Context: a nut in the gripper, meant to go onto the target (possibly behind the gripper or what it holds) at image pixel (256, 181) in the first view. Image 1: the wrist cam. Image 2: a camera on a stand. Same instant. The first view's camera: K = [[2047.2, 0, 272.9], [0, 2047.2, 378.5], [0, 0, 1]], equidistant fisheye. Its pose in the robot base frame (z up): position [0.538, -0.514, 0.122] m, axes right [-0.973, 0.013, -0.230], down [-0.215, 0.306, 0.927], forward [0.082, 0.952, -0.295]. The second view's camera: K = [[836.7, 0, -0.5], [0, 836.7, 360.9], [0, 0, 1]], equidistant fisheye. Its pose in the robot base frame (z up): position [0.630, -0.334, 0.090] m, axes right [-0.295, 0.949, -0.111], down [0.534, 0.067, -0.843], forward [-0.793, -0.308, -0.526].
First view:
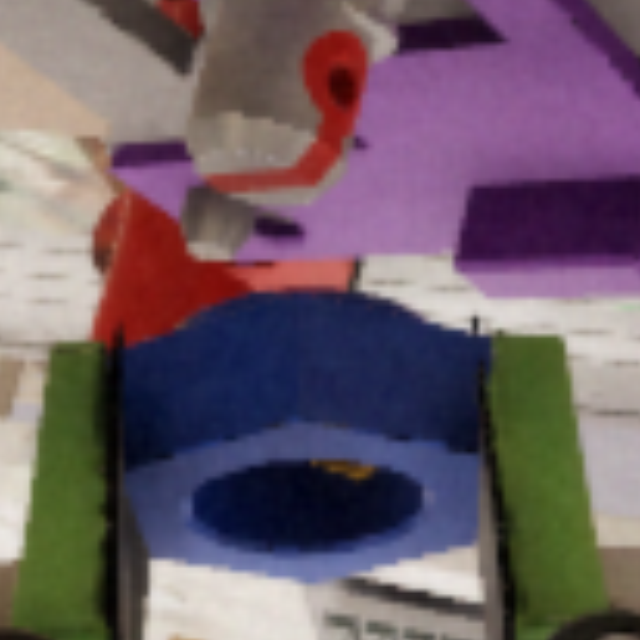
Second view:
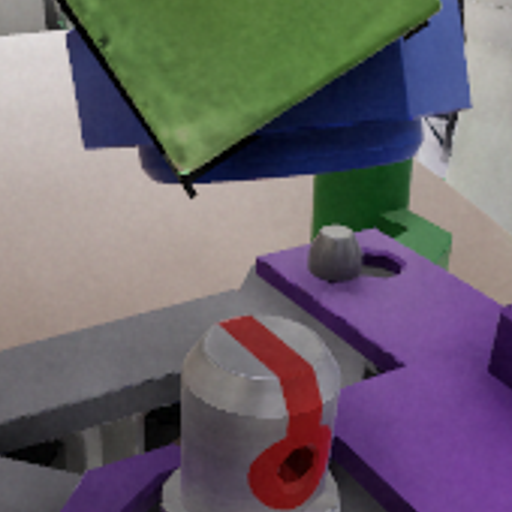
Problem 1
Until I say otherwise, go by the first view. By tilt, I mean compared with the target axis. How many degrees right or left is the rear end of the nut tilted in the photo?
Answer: 14° right.
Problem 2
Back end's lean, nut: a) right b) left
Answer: a
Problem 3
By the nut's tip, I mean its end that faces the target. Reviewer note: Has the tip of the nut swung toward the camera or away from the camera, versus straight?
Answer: The tip has swung 10° away from the camera.
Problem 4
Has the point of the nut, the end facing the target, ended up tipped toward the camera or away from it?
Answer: Away from it
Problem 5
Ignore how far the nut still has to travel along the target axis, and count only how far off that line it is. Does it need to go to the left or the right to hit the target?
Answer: left
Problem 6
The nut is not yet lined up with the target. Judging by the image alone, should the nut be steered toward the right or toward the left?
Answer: Toward the left
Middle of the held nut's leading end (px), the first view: (302, 352)
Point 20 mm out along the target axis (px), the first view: (206, 374)
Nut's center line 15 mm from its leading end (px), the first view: (307, 500)
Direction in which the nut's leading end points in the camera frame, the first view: [-0.02, -0.90, 0.44]
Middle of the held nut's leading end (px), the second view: (284, 165)
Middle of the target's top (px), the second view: (262, 343)
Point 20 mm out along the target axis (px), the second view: (270, 145)
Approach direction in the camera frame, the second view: [0.11, 0.84, 0.53]
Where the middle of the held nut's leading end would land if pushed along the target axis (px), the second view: (278, 305)
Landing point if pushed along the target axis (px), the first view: (338, 204)
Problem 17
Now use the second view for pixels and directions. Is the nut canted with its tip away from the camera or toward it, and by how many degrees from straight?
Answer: Tip toward the camera, 15°
